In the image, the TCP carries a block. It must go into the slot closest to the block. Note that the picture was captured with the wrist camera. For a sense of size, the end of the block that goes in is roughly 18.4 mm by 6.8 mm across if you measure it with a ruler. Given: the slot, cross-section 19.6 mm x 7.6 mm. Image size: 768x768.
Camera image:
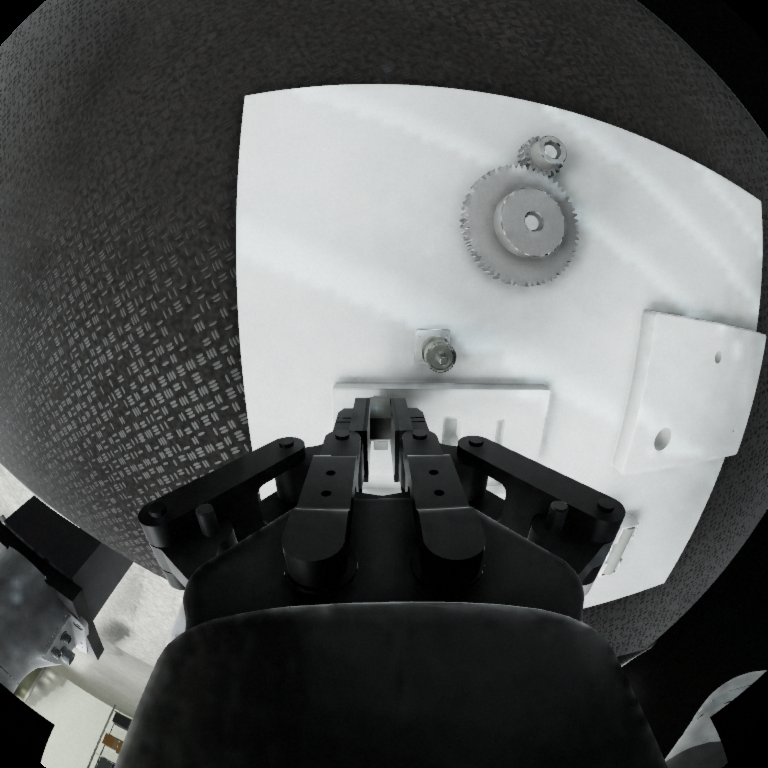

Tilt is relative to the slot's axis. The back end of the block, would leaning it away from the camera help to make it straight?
Yes
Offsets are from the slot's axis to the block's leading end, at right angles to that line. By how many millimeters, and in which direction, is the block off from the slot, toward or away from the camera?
12.3 mm toward the camera
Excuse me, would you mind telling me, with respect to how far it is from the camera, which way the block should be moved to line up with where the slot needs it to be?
Farther from the camera
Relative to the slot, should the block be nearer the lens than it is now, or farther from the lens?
Farther
